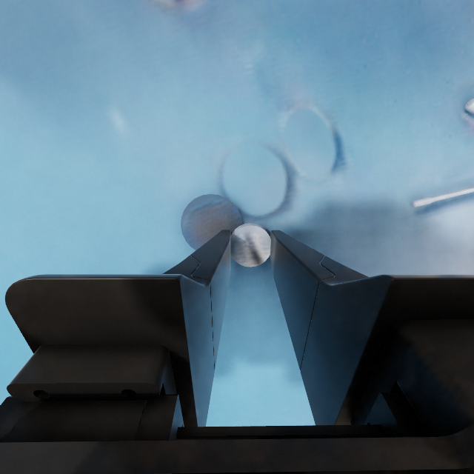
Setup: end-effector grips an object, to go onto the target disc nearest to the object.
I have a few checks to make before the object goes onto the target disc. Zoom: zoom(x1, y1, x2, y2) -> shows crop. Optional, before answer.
zoom(160, 120, 370, 330)
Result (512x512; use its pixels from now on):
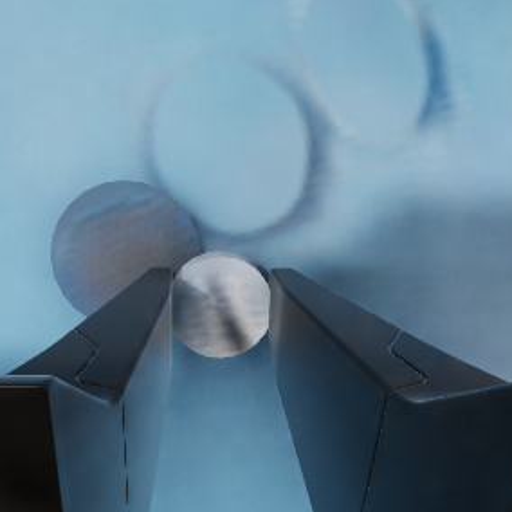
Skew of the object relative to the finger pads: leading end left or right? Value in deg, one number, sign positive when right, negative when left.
0
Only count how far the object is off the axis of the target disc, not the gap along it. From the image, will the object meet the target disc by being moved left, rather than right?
Yes
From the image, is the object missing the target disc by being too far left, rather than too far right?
No
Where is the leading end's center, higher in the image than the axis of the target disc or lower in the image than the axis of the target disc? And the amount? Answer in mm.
Lower, 8.8 mm
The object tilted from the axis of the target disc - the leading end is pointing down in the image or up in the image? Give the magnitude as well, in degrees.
Up, 3°
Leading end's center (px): (218, 300)
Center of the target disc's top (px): (125, 256)
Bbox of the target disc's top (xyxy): [50, 181, 199, 328]
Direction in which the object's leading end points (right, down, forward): [-0.02, -0.23, 0.97]
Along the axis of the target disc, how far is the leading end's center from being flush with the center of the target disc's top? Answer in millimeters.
Can't tell exactly when looking along the axis: probably 0 to 8 mm. A look from the side would settle it.
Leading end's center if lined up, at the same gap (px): (125, 257)
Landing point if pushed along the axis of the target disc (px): (217, 298)
